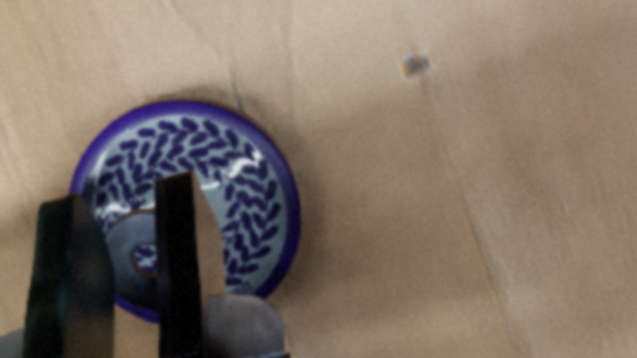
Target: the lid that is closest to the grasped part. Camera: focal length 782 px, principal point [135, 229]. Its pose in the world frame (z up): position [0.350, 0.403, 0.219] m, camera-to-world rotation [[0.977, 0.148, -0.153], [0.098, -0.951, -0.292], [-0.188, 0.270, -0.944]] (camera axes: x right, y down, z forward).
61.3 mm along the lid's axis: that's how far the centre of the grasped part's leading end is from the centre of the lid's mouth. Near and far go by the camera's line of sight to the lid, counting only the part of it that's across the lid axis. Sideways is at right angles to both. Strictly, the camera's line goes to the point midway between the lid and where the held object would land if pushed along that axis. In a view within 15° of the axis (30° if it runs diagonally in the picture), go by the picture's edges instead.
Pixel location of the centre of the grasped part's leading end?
[152, 256]
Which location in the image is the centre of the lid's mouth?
[180, 219]
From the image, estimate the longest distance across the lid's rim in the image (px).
209 px
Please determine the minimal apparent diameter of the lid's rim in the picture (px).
199 px
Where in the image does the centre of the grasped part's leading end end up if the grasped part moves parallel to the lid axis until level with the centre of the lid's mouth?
[190, 188]
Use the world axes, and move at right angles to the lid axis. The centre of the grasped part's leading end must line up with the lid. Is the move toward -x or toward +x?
-x
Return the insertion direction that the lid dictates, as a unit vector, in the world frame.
[0.00, 0.00, -1.00]
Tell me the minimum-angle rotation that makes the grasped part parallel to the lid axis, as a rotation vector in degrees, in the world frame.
[-4, 1, 0]
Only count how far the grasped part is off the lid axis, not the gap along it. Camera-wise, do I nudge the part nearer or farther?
farther
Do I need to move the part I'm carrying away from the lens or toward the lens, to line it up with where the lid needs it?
I need to move it away from the lens.
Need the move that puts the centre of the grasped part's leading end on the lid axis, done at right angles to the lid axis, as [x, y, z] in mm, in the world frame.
[-1.5, -9.1, 0.0]
